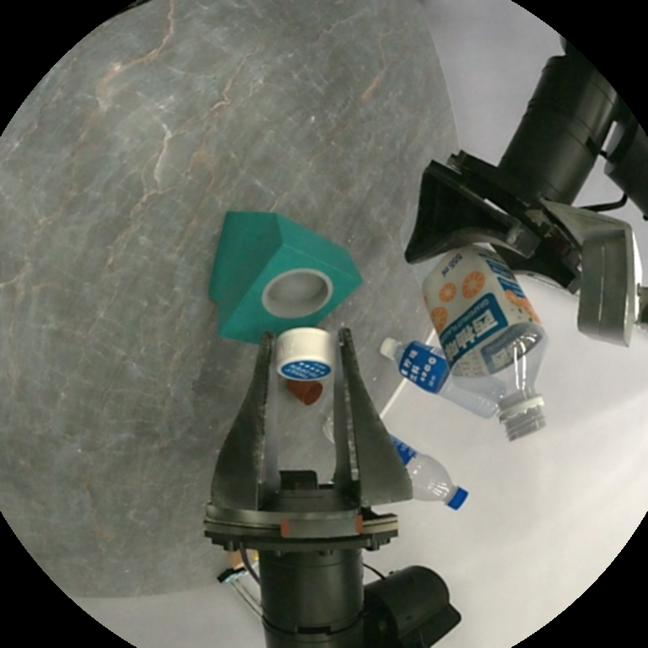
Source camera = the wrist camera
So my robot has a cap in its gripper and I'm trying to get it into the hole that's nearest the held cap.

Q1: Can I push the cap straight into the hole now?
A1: Not yet. Tilt the cap's back end 13° to the right, pivoting on its leading end. Move the cap 2.0 mm to the right and 11.8 mm toward the viewer. Then guide it straight in.
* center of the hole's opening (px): (297,295)
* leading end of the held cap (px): (306,343)
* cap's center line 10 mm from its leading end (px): (305,360)
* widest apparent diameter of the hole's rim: 63 px
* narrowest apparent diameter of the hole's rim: 42 px
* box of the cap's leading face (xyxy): [276, 327, 335, 355]
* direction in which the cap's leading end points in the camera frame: [-0.03, -0.84, 0.54]
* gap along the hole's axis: 22.6 mm
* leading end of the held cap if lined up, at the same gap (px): (306,330)
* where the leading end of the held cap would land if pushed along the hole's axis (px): (297,309)
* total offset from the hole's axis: 11.9 mm
